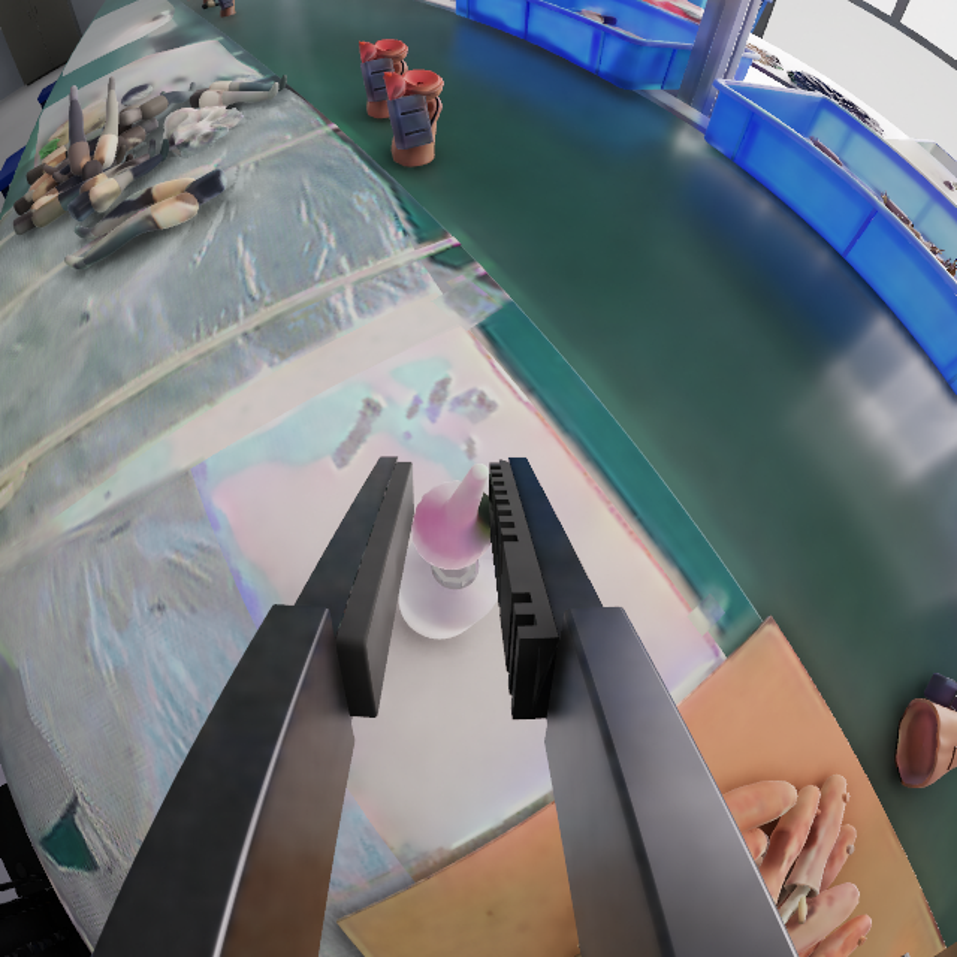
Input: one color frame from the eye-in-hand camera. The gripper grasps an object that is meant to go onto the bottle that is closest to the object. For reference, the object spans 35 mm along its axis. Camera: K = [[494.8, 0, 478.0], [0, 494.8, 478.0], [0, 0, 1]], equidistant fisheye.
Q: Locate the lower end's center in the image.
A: [449, 532]

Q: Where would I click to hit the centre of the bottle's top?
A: [454, 561]

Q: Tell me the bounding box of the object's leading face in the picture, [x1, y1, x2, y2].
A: [411, 495, 488, 570]

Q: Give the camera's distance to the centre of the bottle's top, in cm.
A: 13.9 cm

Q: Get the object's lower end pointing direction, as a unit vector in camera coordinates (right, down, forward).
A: [-0.17, 0.36, 0.92]

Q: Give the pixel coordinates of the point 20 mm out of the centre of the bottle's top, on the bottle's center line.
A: [455, 541]

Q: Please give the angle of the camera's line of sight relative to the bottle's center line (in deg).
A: 14

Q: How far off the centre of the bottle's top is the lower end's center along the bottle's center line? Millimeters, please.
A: Can't tell exactly from nearly end-on: roughly 25 to 40 mm. A side view would help.

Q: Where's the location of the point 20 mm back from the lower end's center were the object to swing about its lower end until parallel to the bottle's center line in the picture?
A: [449, 497]

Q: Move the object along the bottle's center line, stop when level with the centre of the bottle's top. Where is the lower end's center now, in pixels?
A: [449, 570]

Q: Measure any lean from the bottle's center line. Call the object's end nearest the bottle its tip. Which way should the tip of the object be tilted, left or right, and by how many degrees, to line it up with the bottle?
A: Right, 6 degrees

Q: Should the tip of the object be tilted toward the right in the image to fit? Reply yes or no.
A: yes

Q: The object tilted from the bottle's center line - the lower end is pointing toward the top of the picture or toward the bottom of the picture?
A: up

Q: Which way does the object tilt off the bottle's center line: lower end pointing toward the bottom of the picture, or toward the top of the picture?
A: up

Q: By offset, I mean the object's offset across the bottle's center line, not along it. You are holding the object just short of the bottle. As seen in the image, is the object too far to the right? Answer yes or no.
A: No

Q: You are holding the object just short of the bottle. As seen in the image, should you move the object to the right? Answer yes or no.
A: Yes

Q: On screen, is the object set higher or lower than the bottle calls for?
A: lower

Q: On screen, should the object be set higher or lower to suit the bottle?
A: higher

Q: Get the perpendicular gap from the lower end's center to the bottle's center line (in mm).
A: 2.7
